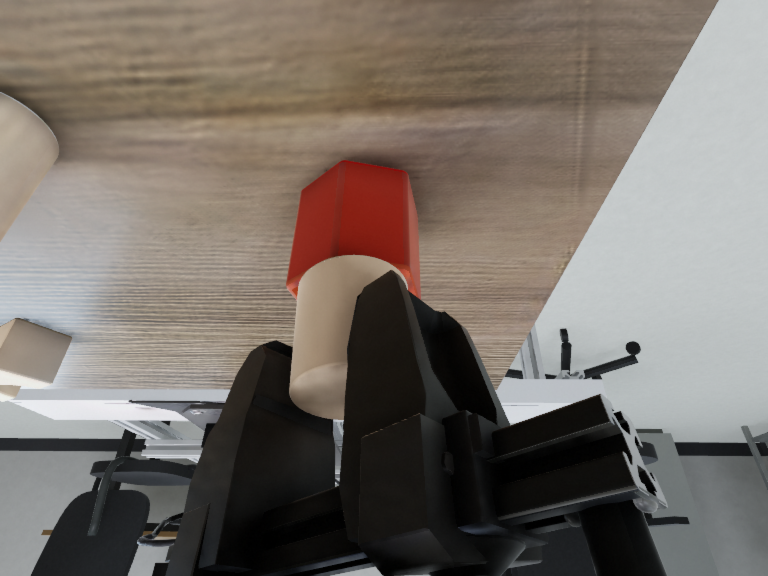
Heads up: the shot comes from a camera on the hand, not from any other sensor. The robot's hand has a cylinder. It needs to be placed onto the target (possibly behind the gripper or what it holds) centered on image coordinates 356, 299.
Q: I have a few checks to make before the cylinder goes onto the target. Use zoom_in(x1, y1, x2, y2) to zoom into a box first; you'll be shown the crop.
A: zoom_in(220, 70, 510, 360)
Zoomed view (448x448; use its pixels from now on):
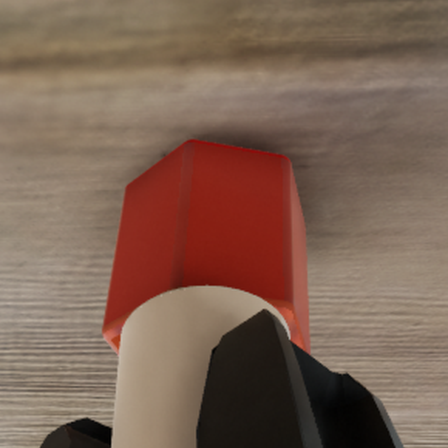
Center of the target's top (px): [211, 354]
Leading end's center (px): [206, 341]
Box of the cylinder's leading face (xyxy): [121, 283, 289, 389]
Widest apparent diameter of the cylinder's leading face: 169 px
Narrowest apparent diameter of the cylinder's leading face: 106 px
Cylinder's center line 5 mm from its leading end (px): [206, 365]
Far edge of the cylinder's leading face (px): [204, 389]
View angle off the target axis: 59°
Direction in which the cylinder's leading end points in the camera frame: [-0.06, -0.78, 0.63]
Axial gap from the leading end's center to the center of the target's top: 7 mm
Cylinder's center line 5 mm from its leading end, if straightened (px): [204, 367]
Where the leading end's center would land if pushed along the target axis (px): [208, 310]
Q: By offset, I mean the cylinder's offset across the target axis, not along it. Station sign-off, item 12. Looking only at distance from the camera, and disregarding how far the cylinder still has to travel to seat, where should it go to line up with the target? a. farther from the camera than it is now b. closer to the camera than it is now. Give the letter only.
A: a
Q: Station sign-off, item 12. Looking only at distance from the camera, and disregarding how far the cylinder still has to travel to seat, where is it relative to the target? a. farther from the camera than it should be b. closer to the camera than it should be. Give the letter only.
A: b
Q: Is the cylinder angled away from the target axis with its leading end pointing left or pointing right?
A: Left
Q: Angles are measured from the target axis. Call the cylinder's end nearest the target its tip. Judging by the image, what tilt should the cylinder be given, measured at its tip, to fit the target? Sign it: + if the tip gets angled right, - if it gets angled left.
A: 3°
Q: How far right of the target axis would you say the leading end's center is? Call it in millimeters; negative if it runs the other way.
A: -1
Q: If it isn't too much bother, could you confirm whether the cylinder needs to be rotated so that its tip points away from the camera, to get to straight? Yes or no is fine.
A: No
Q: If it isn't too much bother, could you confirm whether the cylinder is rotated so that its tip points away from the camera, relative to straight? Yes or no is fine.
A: Yes
